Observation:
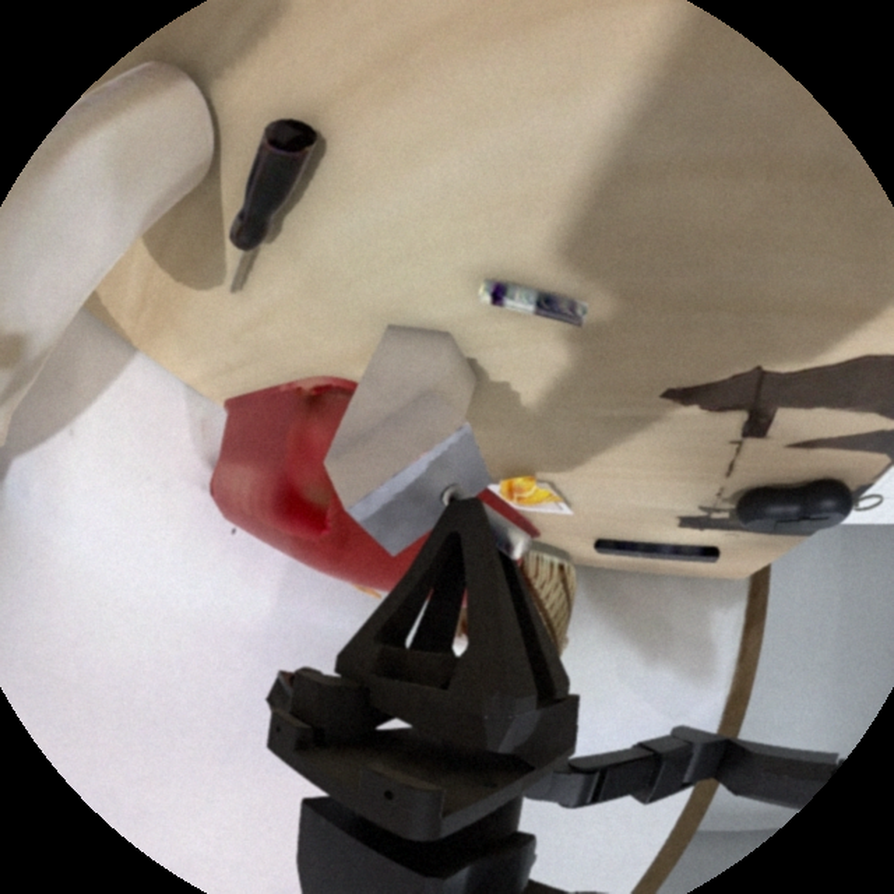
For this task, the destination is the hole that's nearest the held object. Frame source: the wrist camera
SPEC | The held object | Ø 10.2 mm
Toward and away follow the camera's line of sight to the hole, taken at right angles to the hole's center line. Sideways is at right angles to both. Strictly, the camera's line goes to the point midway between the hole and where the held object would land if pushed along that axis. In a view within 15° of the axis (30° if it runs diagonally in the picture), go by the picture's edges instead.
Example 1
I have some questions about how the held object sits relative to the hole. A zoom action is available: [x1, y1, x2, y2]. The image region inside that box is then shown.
[390, 440, 530, 580]
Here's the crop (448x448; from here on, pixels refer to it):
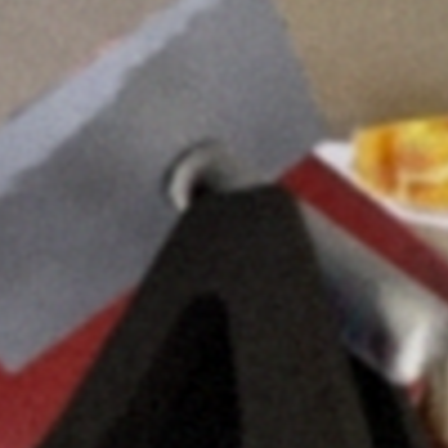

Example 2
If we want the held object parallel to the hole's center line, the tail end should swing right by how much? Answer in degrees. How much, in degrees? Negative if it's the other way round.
-8

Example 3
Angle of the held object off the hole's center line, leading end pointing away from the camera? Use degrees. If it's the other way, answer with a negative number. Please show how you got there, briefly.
Leading end at [198, 174]
30 mm back along its center line: [342, 285]
If it were straight, that would be at [329, 320]
The difference has a component of 14.0 px towards the camera
At about 4.08 px/mm, that's 14.0 / 4.08 = 3.4 mm
Its tail end leans asin(3.4 / 30) = 7° that way, so its leading end points away from the camera
Answer: 7

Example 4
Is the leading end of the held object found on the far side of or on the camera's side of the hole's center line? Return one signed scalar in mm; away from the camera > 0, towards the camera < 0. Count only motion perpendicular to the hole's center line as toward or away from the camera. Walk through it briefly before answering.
Leading end at [198, 174], hole at [196, 175]
Gap along the axis ≈ 0.4 mm
Pushed straight in, it lands at [196, 172]
Its miss has a component of 1.9 px towards the camera
Scale that way ≈ 4.62 px/mm
Offset = 1.9 / 4.62 = 0.4 mm
Answer: -0.4

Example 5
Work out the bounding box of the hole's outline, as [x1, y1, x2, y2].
[160, 140, 232, 208]

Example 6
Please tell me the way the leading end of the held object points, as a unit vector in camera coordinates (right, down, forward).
[-0.55, -0.34, 0.76]
